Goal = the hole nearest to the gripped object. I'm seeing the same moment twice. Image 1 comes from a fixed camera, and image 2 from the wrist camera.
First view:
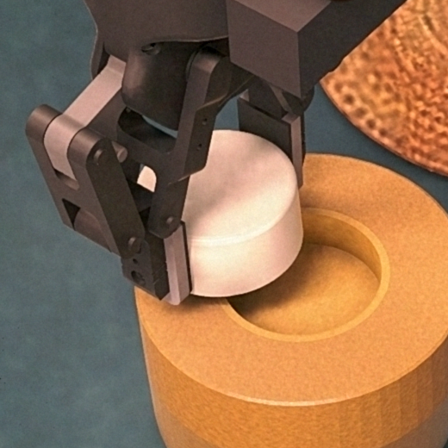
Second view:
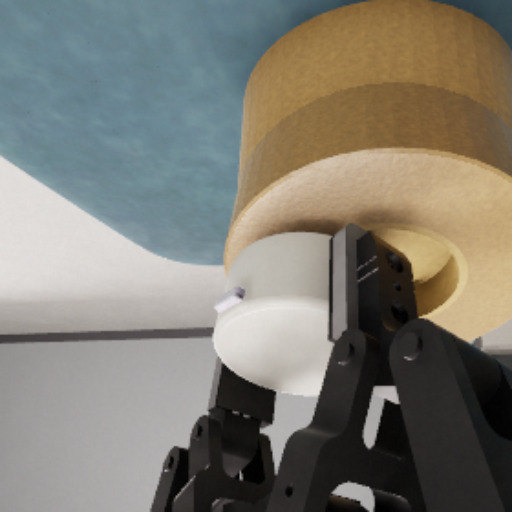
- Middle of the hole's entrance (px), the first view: (301, 273)
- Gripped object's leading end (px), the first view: (224, 239)
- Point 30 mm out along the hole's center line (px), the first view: (296, 214)
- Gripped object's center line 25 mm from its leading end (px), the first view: (216, 187)
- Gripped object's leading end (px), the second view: (307, 289)
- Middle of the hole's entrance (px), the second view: (380, 283)
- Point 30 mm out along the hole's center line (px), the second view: (382, 355)
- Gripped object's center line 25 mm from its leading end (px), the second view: (300, 352)
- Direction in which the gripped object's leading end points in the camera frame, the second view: [0.10, -0.79, 0.60]
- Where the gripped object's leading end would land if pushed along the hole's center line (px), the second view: (309, 266)
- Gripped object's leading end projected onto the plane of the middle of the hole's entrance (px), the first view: (226, 259)
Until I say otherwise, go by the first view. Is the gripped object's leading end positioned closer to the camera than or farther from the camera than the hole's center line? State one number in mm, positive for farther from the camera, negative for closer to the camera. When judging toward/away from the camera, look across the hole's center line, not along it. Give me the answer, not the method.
9.6
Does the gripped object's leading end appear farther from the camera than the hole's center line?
Yes
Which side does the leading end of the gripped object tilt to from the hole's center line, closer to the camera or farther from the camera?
Closer
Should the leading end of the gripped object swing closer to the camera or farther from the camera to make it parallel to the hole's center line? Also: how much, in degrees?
Farther, 2°
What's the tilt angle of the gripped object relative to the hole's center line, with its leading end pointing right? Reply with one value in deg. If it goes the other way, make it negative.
2
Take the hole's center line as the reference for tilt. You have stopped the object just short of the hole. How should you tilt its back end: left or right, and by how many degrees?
Right, 2°
